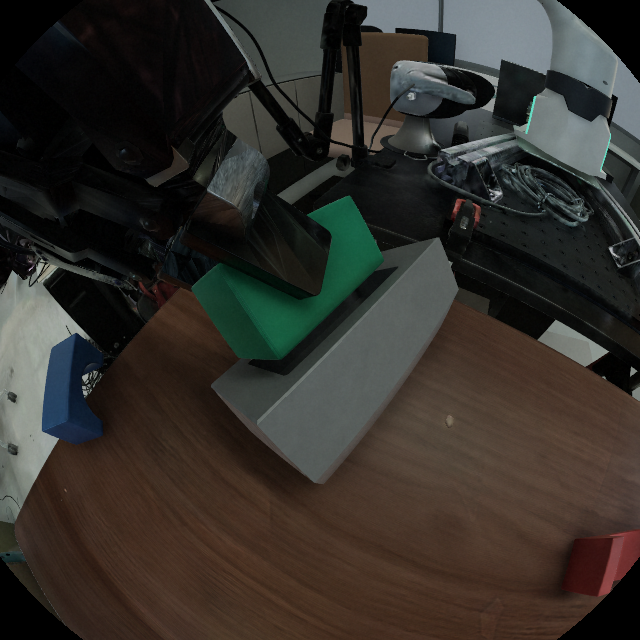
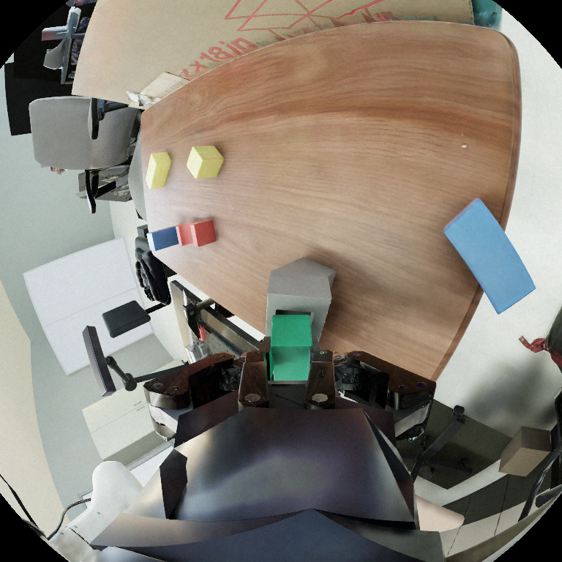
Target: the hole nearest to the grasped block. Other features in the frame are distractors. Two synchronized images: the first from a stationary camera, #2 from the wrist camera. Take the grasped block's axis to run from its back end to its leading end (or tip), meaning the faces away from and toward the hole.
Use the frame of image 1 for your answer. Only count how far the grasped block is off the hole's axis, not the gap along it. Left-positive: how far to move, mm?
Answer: -1.5 mm
